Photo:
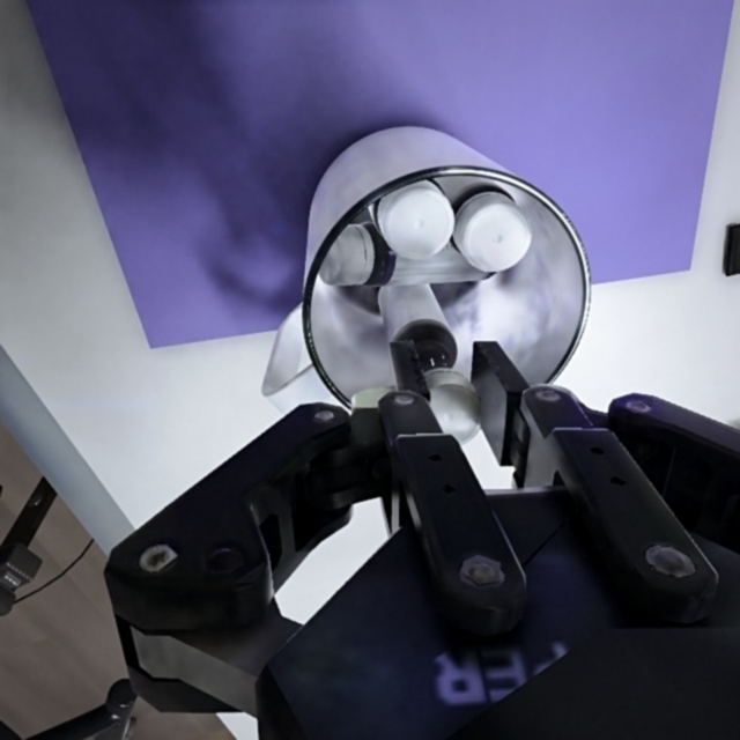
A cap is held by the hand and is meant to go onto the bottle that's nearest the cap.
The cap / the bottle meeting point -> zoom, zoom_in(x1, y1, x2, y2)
zoom_in(350, 310, 510, 470)
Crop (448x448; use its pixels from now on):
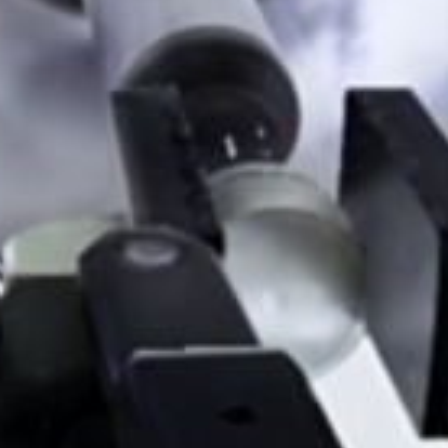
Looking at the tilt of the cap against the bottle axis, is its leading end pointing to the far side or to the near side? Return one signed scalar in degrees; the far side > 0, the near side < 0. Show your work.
Leading end at [253, 253]
10 mm back along its center line: [270, 288]
If it were straight, that would be at [271, 303]
The difference has a component of 13.3 px to the near side
At about 7.76 px/mm, that's 13.3 / 7.76 = 1.7 mm
Its rear end leans asin(1.7 / 10) = 10° that way, so its leading end points to the far side
Answer: 10
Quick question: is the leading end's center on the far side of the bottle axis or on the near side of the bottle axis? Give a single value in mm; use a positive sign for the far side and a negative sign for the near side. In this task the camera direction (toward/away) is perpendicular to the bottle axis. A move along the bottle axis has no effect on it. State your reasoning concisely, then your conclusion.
Leading end at [253, 253], bottle at [222, 160]
Gap along the axis ≈ 22.2 mm
Pushed straight on, it lands at [220, 158]
Its miss has a component of 2.6 px to the near side
Scale that way ≈ 6.98 px/mm
Offset = 2.6 / 6.98 = 0.4 mm
Answer: -0.4
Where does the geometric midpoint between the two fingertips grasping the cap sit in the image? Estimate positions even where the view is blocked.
[254, 172]
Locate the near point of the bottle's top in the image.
[203, 106]
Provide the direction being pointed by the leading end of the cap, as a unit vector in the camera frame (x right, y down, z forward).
[-0.06, -0.32, 0.95]
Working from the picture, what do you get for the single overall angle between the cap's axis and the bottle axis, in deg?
10
